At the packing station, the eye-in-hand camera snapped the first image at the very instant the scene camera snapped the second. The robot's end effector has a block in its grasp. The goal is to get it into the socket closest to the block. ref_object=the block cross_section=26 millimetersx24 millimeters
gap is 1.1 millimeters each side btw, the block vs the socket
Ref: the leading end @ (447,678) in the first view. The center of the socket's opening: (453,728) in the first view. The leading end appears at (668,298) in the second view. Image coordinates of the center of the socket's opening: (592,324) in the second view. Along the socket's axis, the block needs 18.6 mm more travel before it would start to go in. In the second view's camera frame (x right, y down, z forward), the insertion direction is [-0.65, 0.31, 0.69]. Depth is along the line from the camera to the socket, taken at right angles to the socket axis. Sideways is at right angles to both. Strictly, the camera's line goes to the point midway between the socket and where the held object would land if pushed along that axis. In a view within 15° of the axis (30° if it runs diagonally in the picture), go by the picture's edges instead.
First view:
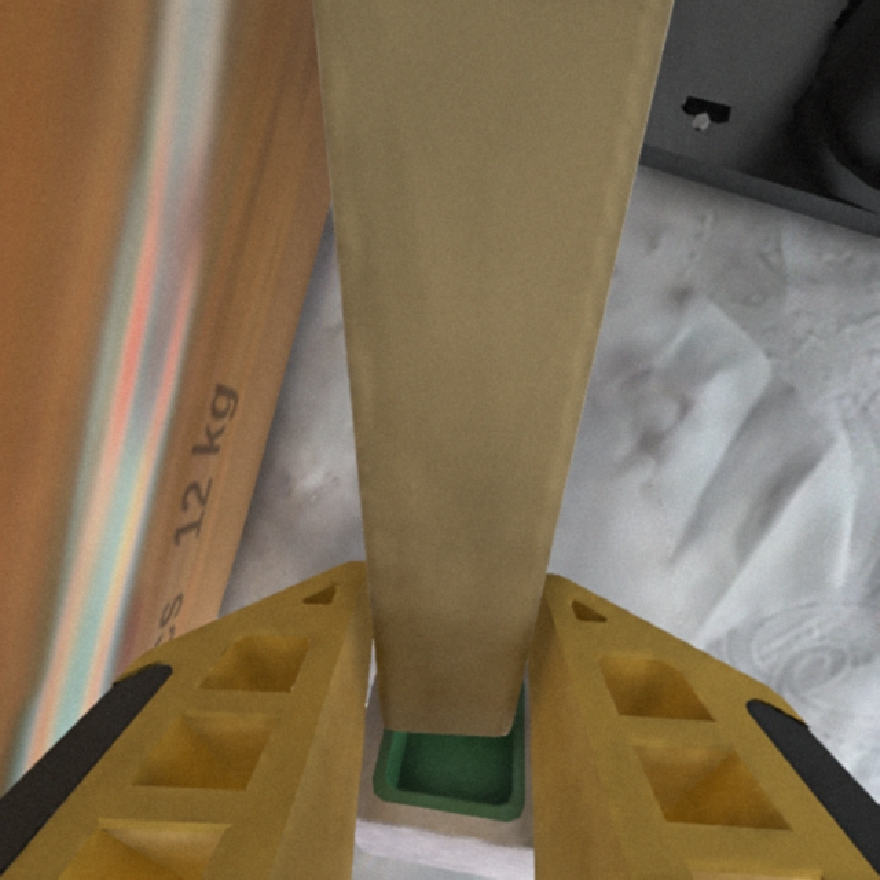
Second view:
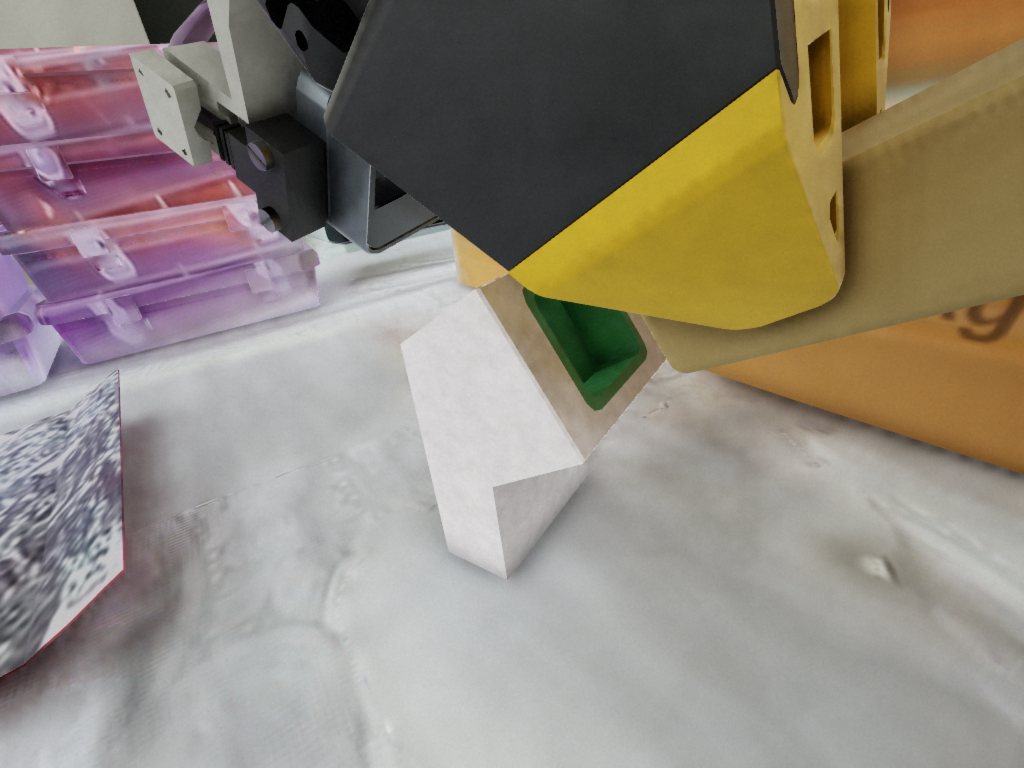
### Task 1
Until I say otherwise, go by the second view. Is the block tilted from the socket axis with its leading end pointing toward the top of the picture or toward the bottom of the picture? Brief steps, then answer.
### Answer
Leading end at (668,298)
30 mm back along its center line: (834,235)
If it were straight, that would be at (832,217)
The difference has a component of 16.1 px toward the bottom of the picture
At about 6.36 px/mm, that's 16.1 / 6.36 = 2.5 mm
Its back end leans asin(2.5 / 30) = 5° that way, so its leading end points toward the top of the picture
Answer: Up

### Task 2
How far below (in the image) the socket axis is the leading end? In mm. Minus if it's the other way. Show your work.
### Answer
Leading end at (668,298), socket at (592,324)
Gap along the axis ≈ 18.6 mm
Pushed straight in, it lands at (597,333)
Its miss has a component of 10.1 px toward the bottom of the picture
Scale that way ≈ 4.38 px/mm
Offset = 10.1 / 4.38 = 2.3 mm
Answer: 2.3

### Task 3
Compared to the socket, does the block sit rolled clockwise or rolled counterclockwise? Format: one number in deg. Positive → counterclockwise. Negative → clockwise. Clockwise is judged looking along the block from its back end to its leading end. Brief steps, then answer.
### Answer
Across its leading end, its midline runs from (640,249) to (694,345)
Matched to the socket, that would run from (643,246) to (692,348)
So it's rolled about 7° counterclockwise
Answer: 7

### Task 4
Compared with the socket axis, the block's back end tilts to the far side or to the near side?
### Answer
Near side

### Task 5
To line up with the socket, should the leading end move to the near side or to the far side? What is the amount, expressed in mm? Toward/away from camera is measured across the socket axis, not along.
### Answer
Near side, 0.3 mm

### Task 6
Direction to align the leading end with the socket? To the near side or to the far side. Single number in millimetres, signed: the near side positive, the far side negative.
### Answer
0.3
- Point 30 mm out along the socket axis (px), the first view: (439,661)
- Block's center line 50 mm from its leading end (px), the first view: (457,499)
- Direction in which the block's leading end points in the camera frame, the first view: [-0.02, 0.85, 0.52]
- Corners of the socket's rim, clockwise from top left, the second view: (529,294), (590,258), (642,349), (594,402)
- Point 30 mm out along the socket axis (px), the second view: (715,261)
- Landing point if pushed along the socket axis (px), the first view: (454,717)

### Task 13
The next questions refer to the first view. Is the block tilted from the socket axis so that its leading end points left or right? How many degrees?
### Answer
Left, 8 degrees

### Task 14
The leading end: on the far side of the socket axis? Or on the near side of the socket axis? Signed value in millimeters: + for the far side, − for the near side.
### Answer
2.2
